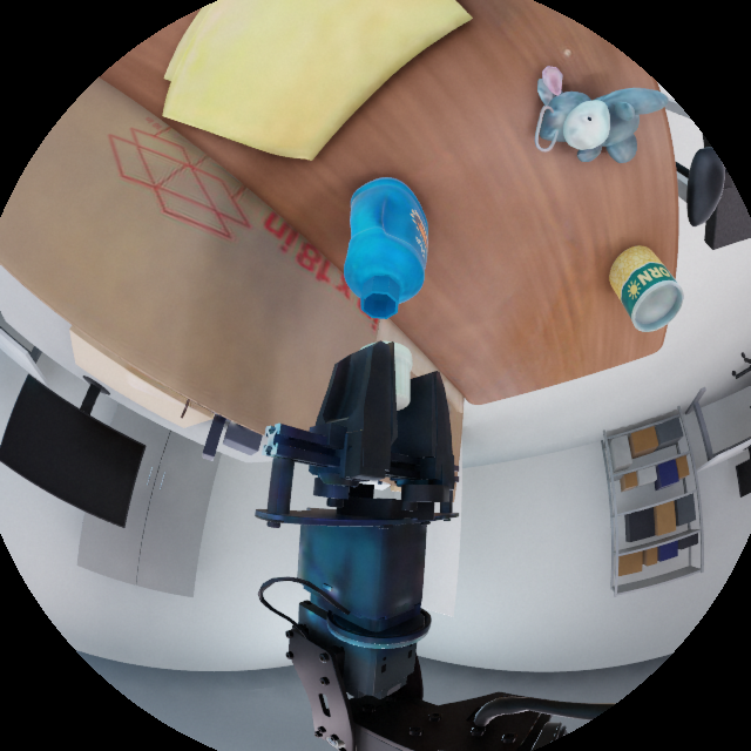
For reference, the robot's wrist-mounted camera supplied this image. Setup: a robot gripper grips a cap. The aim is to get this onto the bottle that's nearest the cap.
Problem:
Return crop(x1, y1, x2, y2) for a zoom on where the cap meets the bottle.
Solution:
crop(350, 280, 490, 420)
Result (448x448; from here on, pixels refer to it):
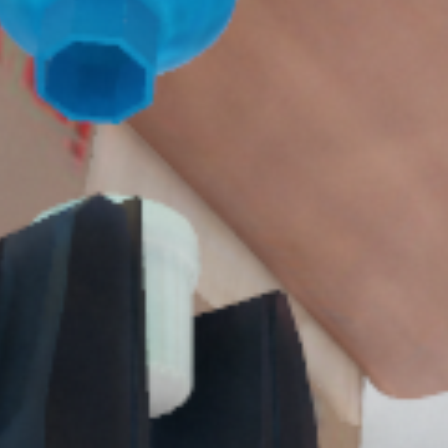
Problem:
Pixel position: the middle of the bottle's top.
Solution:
(94, 81)
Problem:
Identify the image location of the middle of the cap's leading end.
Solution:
(108, 244)
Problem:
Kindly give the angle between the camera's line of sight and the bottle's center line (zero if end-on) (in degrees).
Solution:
44°
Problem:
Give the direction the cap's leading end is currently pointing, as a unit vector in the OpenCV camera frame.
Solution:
[-0.02, -0.87, 0.49]
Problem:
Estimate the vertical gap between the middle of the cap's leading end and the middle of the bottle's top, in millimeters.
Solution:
28.9 mm
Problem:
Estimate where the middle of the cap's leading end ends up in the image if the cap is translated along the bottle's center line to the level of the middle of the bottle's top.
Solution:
(123, 102)
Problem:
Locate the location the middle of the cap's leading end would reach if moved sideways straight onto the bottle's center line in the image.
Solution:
(75, 223)
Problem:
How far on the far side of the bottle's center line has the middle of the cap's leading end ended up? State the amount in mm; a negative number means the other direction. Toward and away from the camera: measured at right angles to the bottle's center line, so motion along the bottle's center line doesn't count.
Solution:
4.1
